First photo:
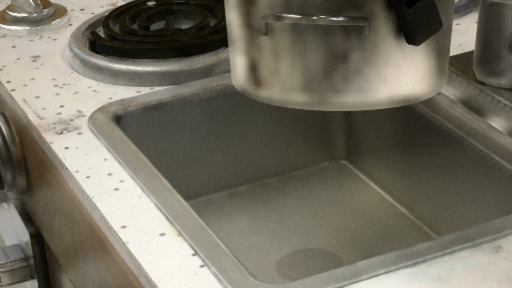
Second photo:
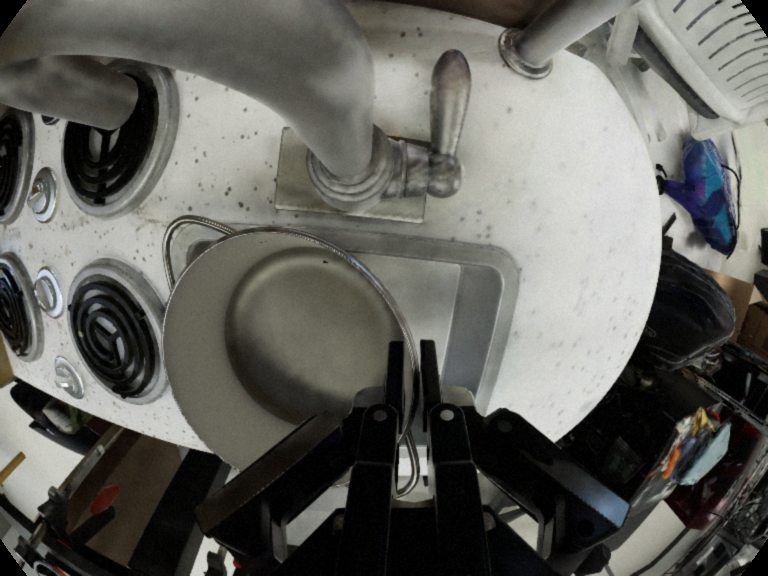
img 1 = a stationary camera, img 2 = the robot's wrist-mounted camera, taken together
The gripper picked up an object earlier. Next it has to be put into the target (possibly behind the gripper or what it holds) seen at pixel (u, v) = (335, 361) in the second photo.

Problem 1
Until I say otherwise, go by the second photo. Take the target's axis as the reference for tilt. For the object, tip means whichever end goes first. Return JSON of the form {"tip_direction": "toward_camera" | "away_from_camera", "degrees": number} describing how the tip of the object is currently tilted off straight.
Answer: {"tip_direction": "away_from_camera", "degrees": 7}

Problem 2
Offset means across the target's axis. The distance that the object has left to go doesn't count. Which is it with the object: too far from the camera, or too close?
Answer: Too close to the camera, 22 mm.

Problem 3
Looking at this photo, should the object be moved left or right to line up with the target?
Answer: It should be moved right.

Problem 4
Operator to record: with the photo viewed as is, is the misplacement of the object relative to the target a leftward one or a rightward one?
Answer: Leftward

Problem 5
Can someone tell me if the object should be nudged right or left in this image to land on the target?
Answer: It should be nudged right.

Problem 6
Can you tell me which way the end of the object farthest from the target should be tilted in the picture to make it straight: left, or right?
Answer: Right

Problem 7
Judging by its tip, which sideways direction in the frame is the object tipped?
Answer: Right
